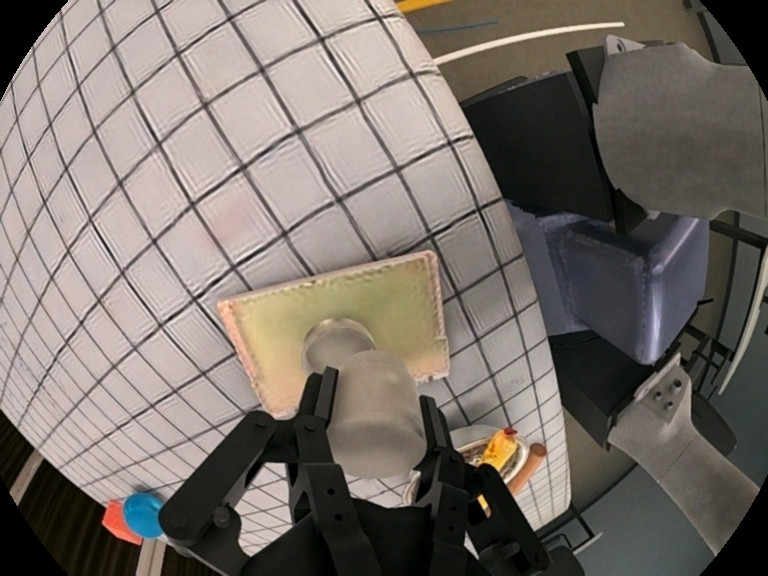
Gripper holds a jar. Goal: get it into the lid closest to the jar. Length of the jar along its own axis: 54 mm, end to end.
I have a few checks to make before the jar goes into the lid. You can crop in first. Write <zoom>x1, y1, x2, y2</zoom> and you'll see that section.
<zoom>220, 250, 460, 490</zoom>
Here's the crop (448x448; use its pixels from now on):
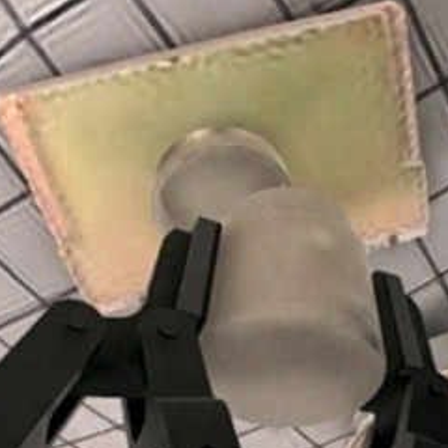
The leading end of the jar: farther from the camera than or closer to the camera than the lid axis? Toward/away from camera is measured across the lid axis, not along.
farther
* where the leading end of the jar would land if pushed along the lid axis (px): [278, 214]
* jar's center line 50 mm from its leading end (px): [287, 370]
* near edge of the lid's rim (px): [210, 151]
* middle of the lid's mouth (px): [223, 207]
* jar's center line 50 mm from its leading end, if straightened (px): [322, 365]
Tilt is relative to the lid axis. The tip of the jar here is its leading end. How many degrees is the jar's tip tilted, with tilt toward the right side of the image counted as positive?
10°
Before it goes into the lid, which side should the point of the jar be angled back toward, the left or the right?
It should be angled back toward the left.
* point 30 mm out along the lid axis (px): [231, 268]
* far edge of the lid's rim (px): [234, 255]
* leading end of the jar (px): [286, 241]
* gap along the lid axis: 14.8 mm
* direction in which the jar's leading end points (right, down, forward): [-0.03, -0.38, 0.93]
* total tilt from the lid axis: 10°
